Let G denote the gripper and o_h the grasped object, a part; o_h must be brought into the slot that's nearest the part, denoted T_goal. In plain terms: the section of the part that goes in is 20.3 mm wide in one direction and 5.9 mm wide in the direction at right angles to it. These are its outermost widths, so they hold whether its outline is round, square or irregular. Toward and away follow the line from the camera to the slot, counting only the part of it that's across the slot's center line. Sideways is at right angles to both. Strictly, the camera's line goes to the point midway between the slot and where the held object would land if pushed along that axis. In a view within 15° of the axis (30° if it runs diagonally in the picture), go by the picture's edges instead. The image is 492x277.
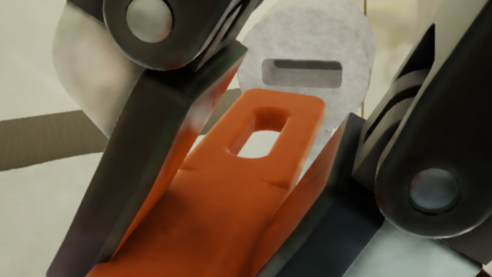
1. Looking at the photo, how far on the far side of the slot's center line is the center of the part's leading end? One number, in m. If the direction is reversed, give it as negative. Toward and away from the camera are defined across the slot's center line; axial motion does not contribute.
0.0003
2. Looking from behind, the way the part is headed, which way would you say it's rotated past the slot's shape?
Clockwise.
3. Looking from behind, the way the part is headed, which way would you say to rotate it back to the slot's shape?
Counterclockwise.
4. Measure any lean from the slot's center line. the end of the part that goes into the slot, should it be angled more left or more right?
left
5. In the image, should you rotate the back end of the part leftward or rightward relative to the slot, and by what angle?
Rightward, 2°
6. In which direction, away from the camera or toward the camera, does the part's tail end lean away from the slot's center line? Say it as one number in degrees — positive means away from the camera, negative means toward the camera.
-3
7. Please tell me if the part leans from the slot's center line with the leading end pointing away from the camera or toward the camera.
away
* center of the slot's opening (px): (301, 73)
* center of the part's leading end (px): (286, 101)
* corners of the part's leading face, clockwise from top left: (250, 85), (324, 95), (321, 118), (249, 107)
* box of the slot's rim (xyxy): [261, 58, 342, 88]
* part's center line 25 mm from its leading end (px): (262, 139)
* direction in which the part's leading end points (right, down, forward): [0.27, -0.31, 0.91]
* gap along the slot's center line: 0.0211 m
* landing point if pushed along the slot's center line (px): (300, 74)
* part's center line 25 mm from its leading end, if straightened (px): (263, 144)
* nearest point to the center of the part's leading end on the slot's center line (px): (286, 100)
